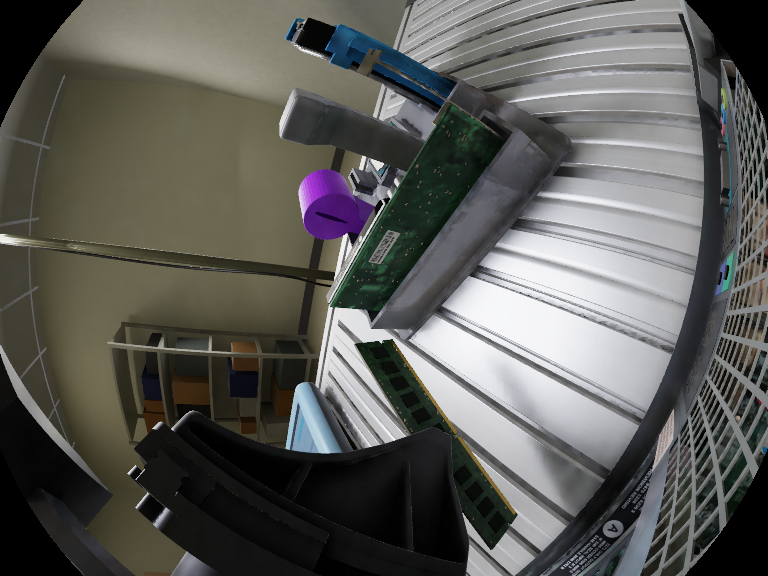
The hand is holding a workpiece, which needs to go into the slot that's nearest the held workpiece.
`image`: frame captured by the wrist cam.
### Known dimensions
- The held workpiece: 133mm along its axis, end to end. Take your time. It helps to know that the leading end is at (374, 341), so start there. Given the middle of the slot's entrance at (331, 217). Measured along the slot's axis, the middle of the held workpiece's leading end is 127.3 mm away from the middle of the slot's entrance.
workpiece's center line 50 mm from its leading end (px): (419, 411)
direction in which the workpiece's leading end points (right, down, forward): [-0.50, -0.68, 0.54]
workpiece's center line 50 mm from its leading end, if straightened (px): (402, 419)
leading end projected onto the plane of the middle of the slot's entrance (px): (332, 217)

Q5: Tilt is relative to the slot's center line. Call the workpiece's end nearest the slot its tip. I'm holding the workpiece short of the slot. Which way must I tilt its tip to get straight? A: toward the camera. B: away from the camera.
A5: B

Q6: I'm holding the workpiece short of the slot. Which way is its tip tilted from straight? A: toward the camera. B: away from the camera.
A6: A

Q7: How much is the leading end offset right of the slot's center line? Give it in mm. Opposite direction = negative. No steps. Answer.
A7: 1

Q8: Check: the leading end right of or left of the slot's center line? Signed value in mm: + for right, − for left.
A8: 1
